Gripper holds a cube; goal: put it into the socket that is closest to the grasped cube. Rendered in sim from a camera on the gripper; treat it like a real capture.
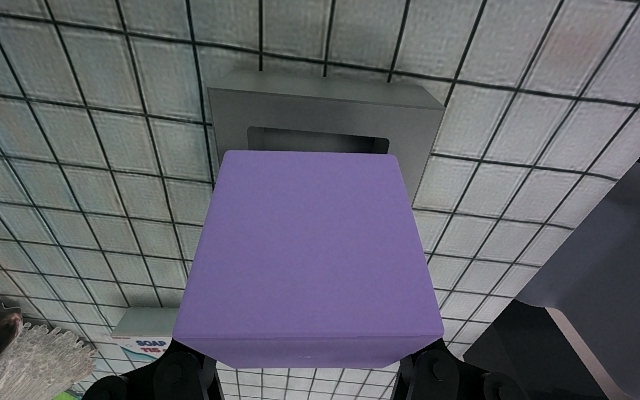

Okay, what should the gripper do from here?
Tilt the cube's back end 4 degrees to the left and 16 degrees nearer to the camera, pivoting on its leading end. Shift the cube 0.9 mm to the right and 5.8 mm further from the camera. Then push it straight in.
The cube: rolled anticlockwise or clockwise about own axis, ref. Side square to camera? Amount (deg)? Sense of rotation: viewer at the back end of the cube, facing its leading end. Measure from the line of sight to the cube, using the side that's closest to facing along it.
1 degree clockwise
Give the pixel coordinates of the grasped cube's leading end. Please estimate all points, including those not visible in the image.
x=311, y=202
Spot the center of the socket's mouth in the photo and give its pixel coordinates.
x=314, y=191
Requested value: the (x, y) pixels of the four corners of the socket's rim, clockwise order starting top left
x=246, y=125, x=391, y=138, x=366, y=241, x=255, y=232
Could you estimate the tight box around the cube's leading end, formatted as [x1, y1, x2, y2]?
[223, 147, 399, 237]
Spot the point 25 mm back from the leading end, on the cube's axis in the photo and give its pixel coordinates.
x=311, y=247
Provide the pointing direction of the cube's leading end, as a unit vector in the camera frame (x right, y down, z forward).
[-0.01, -0.79, 0.61]
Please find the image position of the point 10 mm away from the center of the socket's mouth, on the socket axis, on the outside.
x=313, y=201
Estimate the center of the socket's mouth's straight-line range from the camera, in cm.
15.4 cm
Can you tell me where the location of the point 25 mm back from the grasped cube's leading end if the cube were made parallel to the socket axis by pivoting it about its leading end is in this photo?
x=308, y=236
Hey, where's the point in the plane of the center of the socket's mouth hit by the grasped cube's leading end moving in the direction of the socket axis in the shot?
x=313, y=182
